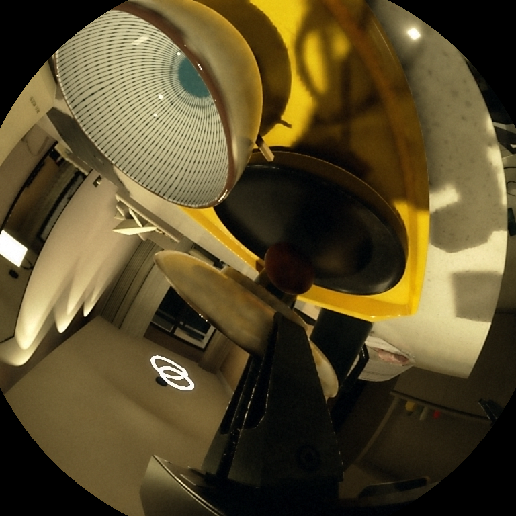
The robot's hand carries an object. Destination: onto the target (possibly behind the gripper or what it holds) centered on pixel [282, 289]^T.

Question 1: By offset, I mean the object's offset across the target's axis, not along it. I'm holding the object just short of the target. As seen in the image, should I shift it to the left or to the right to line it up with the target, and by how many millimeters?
To the right, 9.0 mm

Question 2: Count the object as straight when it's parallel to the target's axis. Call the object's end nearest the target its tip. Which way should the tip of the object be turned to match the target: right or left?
Left

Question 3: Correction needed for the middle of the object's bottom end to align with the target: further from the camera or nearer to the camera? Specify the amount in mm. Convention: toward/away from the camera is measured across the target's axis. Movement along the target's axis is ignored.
Unclear from this view: somewhere between 0.0 mm and 21.0 mm further. A closer look or another angle would help.
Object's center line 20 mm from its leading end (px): (252, 317)
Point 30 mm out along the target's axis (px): (268, 317)
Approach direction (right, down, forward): [0.47, -0.84, 0.27]
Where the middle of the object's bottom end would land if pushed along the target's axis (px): (275, 281)
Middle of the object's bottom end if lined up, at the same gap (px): (274, 305)
